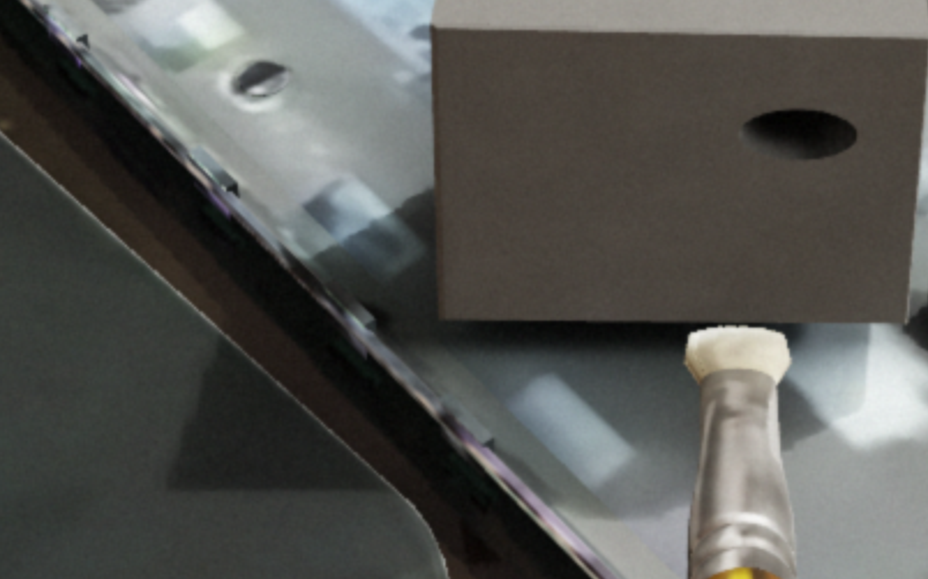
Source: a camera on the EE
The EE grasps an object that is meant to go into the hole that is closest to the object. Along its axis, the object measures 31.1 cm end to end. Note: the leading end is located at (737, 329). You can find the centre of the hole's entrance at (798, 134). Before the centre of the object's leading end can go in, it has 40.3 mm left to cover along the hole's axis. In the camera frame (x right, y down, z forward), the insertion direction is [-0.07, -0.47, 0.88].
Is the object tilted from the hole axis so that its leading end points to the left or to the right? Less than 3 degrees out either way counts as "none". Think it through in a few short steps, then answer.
Leading end at (737, 329)
30 mm back along its center line: (740, 510)
If it were straight, that would be at (740, 553)
The difference has a component of 1.9 px to the right
At about 11.99 px/mm, that's 1.9 / 11.99 = 0.2 mm
Its rear end leans asin(0.2 / 30) = 0° that way
Answer: none
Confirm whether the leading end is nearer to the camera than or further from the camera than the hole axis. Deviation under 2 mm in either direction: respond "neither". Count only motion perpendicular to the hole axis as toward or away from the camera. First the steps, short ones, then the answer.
Leading end at (737, 329), hole at (798, 134)
Gap along the axis ≈ 40.3 mm
Pushed straight in, it lands at (733, 98)
Its miss has a component of 38.8 px nearer to the camera
Scale that way ≈ 7.6 px/mm
Offset = 38.8 / 7.6 = 5.1 mm
Answer: Nearer
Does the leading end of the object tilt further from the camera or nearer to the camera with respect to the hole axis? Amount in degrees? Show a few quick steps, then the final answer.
Leading end at (737, 329)
30 mm back along its center line: (740, 510)
If it were straight, that would be at (740, 553)
The difference has a component of 40.1 px nearer to the camera
At about 9.05 px/mm, that's 40.1 / 9.05 = 4.4 mm
Its rear end leans asin(4.4 / 30) = 8° that way, so its leading end points further from the camera
Answer: Further, 8 degrees
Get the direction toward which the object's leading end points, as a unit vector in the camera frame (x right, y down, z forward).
[-0.08, -0.34, 0.94]
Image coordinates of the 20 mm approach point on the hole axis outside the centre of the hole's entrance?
(804, 242)
